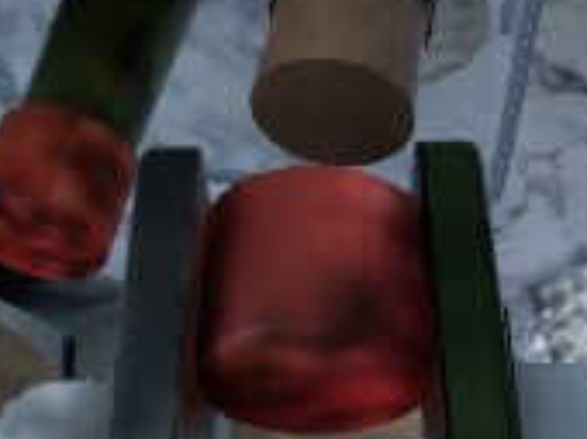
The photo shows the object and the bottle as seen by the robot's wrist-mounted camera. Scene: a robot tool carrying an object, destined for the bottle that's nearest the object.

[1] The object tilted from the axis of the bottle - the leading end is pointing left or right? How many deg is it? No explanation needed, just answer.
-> left, 9 degrees
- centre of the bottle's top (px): (331, 116)
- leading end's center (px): (314, 233)
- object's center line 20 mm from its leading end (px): (316, 390)
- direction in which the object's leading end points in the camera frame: [-0.04, -0.73, 0.69]
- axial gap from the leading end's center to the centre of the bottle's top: 17.6 mm
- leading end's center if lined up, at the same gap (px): (309, 231)
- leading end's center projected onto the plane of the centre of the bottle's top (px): (336, 117)
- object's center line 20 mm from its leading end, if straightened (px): (285, 390)
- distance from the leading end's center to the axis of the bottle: 0.6 mm
